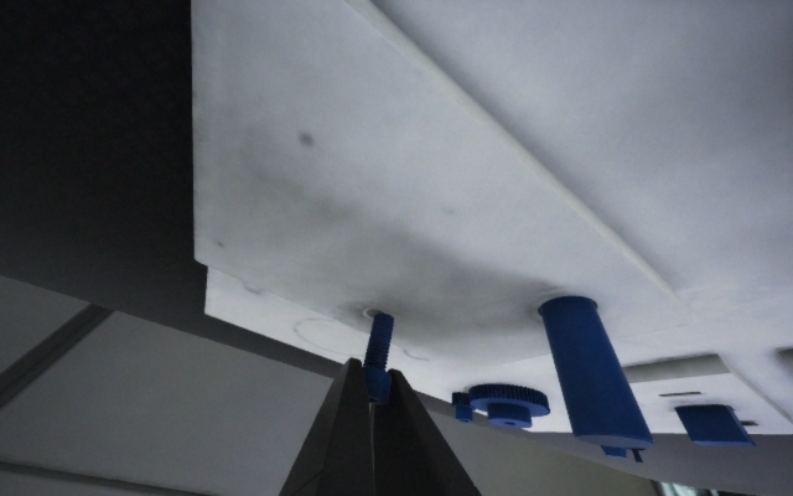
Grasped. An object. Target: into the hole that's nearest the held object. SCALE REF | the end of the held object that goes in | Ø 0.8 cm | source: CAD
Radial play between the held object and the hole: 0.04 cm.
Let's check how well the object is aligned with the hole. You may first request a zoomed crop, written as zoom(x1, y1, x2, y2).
zoom(290, 250, 480, 440)
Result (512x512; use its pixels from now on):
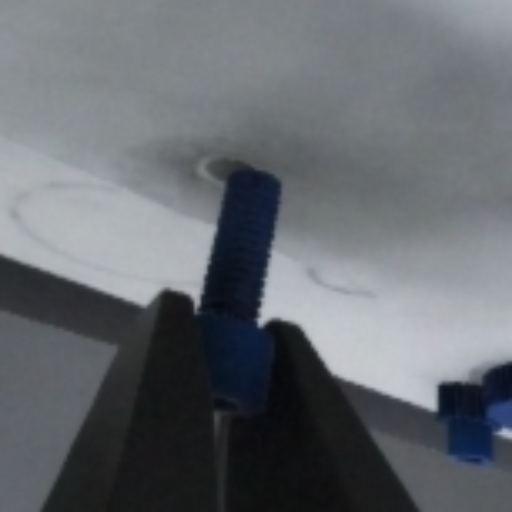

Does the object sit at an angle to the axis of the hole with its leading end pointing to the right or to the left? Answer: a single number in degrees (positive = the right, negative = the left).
0

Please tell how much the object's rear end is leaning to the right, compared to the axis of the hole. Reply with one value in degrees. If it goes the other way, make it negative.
0

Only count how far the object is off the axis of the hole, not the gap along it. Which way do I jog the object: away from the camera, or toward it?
away

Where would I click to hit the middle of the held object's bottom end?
(255, 182)

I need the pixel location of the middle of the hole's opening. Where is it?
(232, 172)

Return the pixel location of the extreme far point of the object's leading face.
(252, 194)

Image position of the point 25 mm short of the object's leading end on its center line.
(216, 375)

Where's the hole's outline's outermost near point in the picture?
(234, 160)

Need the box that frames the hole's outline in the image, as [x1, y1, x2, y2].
[206, 159, 257, 185]

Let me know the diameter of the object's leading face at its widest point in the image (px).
55 px

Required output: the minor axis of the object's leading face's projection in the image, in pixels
25 px

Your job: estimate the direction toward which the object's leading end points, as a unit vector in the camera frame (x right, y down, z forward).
[0.15, -0.73, 0.67]

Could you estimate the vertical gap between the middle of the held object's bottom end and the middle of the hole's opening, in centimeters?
0.7 cm

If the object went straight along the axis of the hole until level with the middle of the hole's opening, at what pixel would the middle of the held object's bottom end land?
(264, 140)
